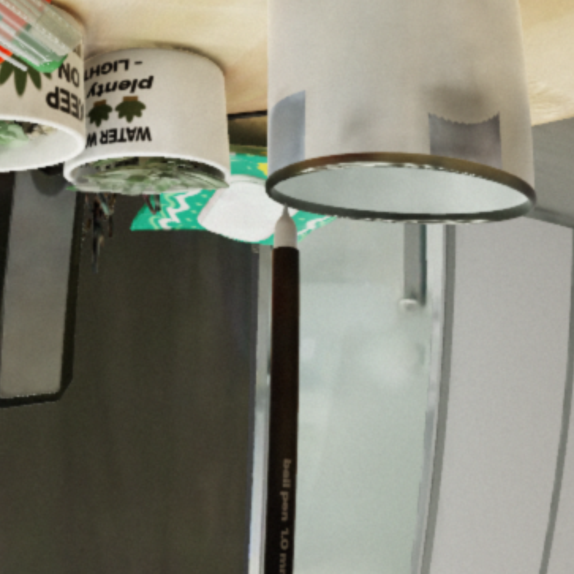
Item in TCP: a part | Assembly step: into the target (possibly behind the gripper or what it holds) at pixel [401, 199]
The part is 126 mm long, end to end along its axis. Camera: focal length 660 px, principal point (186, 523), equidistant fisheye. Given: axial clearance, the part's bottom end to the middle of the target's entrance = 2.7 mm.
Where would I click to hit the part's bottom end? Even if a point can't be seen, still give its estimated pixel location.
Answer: (285, 203)

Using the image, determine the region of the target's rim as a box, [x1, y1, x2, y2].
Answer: [272, 165, 528, 223]

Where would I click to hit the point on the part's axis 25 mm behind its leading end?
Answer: (285, 286)

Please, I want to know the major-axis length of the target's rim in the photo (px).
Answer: 257 px

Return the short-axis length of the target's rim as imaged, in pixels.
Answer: 56 px

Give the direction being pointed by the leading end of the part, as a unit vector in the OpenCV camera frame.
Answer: [0.04, -1.00, 0.01]

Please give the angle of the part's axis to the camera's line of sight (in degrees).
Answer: 61.4°

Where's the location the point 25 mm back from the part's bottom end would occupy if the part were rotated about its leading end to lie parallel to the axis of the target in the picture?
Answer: (284, 292)

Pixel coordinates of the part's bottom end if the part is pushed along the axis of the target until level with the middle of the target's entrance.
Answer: (285, 193)

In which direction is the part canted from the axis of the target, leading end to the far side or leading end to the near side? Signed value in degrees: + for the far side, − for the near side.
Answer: 16.5

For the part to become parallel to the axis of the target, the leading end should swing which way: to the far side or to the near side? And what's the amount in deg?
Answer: Near side, 16.5°

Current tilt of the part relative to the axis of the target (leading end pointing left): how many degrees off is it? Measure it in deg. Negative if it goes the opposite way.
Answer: 2.0

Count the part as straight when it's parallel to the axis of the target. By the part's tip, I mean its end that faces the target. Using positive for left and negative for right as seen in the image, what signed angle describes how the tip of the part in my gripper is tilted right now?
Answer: 2.0°

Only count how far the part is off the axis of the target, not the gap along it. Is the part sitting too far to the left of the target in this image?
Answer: Yes
